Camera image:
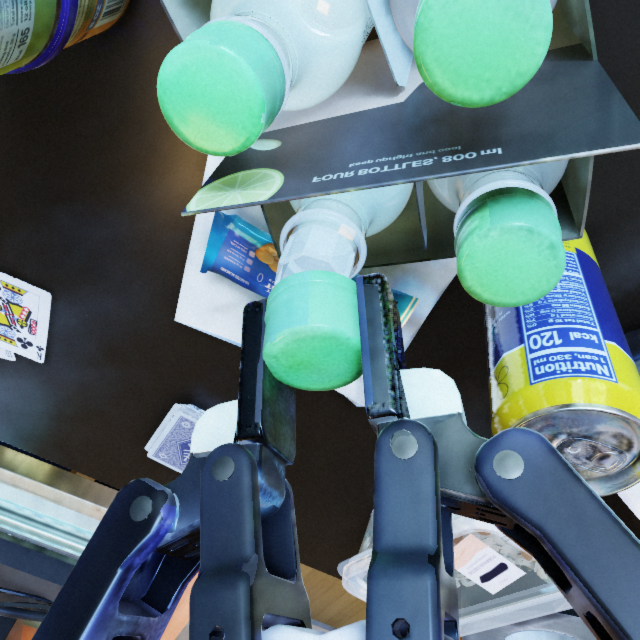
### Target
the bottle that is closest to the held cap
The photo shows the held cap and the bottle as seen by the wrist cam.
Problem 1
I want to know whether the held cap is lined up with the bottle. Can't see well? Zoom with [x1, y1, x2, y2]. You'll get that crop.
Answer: [270, 210, 470, 410]
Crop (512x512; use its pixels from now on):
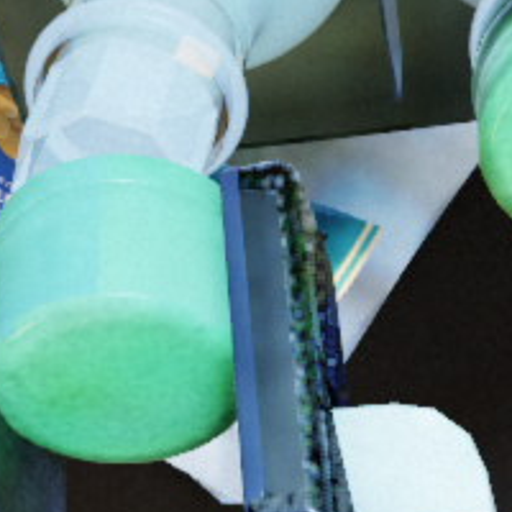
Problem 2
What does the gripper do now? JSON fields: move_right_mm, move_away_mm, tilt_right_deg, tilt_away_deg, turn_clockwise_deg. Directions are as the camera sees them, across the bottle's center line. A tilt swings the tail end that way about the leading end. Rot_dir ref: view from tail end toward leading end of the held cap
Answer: {"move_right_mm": -3.9, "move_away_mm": 2.8, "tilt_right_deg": -11, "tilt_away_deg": -5, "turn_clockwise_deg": 0}
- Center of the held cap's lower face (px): (122, 249)
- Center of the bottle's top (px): (103, 187)
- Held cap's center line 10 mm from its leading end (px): (119, 326)
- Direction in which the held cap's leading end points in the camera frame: [0.02, -0.74, 0.67]
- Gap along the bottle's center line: 12.2 mm
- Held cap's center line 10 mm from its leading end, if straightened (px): (102, 315)
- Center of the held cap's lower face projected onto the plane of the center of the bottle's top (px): (144, 179)
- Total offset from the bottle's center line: 4.7 mm
